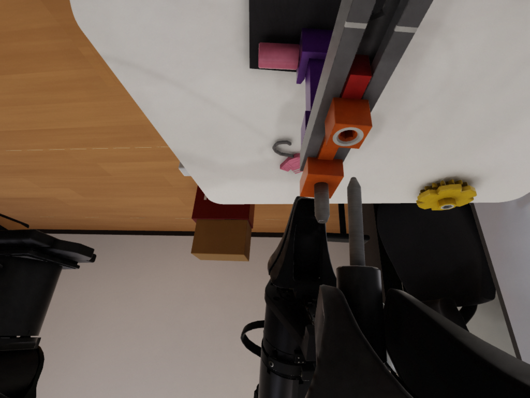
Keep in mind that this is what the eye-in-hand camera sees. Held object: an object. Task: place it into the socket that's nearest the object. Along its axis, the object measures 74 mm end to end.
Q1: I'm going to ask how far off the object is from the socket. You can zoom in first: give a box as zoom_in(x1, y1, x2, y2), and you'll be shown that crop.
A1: zoom_in(280, 90, 440, 250)
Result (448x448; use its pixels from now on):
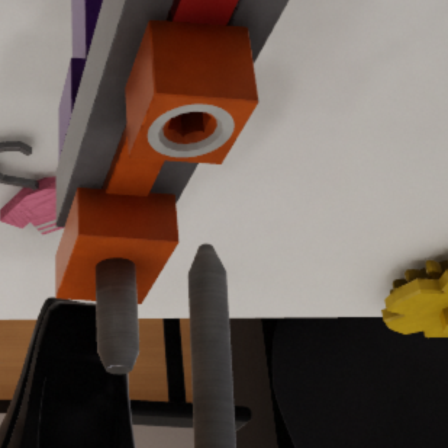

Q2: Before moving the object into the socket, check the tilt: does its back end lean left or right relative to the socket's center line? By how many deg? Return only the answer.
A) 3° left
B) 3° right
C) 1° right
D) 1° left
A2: A

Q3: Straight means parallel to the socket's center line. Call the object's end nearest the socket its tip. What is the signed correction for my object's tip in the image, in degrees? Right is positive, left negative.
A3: -3°

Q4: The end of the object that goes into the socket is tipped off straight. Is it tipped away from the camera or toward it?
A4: toward

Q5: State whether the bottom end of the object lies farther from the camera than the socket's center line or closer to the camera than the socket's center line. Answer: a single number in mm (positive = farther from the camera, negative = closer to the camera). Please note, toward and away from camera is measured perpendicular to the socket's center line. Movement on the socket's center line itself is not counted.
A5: -2

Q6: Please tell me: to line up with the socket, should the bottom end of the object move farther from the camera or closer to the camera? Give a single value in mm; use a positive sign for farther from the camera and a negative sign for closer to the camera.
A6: +2
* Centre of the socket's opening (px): [190, 132]
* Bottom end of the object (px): [205, 245]
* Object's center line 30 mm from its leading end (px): [214, 428]
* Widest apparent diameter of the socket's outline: 59 px
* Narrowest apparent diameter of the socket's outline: 35 px
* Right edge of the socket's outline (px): [220, 127]
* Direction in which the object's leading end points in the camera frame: [0.06, -0.95, 0.31]
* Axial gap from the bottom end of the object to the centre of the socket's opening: 25 mm
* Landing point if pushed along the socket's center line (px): [193, 125]
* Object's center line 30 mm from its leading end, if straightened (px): [223, 422]
